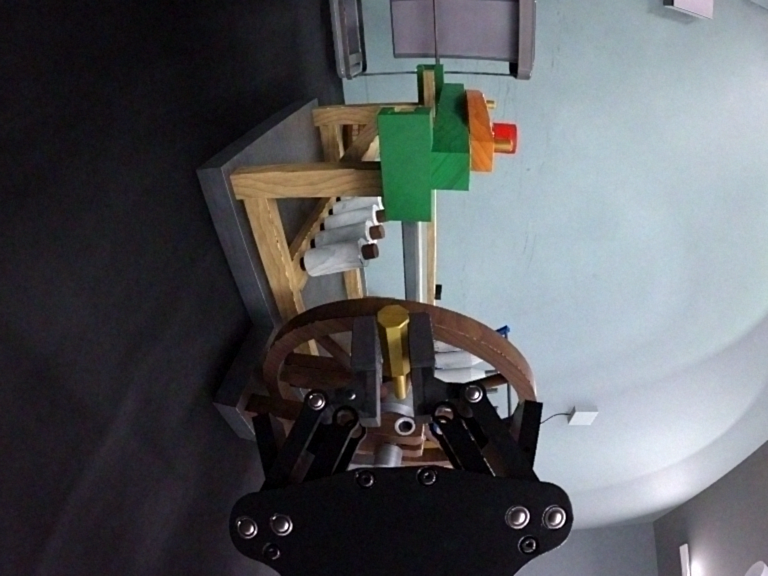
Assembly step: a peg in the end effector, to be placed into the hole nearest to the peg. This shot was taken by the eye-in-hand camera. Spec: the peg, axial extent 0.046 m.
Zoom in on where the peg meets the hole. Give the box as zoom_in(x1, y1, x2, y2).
zoom_in(340, 310, 480, 450)
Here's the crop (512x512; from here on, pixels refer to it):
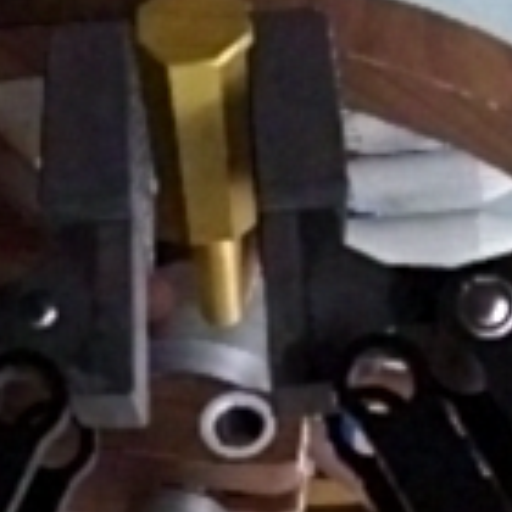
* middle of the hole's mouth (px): [237, 424]
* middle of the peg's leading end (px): [222, 311]
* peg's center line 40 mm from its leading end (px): [197, 68]
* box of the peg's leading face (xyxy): [199, 293, 245, 330]
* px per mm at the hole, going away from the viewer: 7.0
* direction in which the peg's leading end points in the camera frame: [0.09, 0.75, 0.65]
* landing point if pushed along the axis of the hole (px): [234, 408]

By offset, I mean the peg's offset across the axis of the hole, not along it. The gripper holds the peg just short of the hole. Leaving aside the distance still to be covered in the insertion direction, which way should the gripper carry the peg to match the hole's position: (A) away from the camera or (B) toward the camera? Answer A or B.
B

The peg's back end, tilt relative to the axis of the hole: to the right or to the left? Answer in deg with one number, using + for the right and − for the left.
0.6

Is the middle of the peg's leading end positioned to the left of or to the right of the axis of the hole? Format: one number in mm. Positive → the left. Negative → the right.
0

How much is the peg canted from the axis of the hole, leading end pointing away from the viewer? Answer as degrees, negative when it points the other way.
0.8

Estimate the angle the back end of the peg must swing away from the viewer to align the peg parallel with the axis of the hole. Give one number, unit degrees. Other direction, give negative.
0.8
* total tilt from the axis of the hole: 1.0°
